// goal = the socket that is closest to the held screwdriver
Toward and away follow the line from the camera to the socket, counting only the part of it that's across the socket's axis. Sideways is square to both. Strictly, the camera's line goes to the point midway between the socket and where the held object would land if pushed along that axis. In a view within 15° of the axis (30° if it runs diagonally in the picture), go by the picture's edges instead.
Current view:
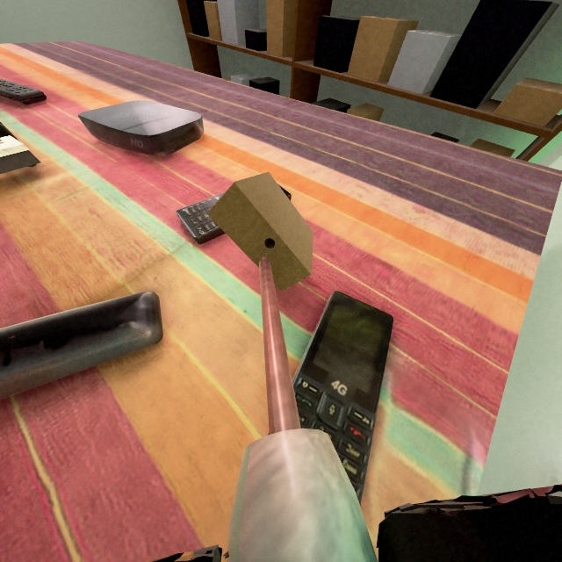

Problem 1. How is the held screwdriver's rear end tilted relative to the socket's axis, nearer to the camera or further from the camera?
Nearer

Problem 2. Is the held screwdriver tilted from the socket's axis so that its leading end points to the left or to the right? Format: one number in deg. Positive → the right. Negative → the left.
-13

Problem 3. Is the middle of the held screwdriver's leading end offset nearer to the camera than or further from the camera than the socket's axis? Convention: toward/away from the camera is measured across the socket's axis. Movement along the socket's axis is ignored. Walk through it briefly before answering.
Leading end at [264, 259], socket at [269, 243]
Gap along the axis ≈ 20.5 mm
Pushed straight in, it lands at [274, 238]
Its miss has a component of 6.9 px nearer to the camera
Scale that way ≈ 2.03 px/mm
Offset = 6.9 / 2.03 = 3.4 mm
Answer: Nearer

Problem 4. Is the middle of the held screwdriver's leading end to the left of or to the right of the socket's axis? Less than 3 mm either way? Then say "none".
none

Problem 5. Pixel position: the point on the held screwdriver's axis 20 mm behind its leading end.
[268, 291]

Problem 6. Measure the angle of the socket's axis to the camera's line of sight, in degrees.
26

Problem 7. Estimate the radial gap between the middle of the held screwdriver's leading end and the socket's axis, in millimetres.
3.5
